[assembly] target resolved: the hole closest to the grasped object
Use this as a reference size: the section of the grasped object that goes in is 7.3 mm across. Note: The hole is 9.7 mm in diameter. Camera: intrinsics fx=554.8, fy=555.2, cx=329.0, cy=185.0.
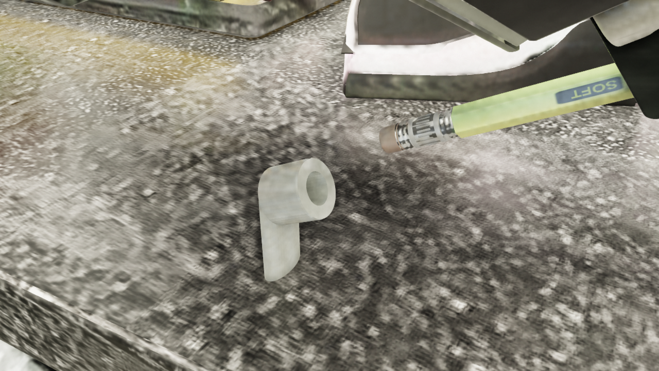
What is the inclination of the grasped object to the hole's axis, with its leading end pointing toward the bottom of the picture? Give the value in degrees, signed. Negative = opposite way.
+1

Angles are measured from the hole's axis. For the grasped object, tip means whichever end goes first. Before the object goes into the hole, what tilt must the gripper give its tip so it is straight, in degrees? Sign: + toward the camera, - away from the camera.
-3°

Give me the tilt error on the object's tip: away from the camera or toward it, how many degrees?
Toward the camera, 3°

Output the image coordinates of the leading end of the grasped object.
(384, 140)

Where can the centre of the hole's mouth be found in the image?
(317, 188)

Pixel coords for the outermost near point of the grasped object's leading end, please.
(378, 141)

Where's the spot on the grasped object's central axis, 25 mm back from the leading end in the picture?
(480, 116)

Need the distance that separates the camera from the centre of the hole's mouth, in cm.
15.4 cm

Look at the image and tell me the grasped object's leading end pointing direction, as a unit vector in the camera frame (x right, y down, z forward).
[-0.82, 0.18, 0.55]

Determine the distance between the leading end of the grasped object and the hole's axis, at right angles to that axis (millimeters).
8.7
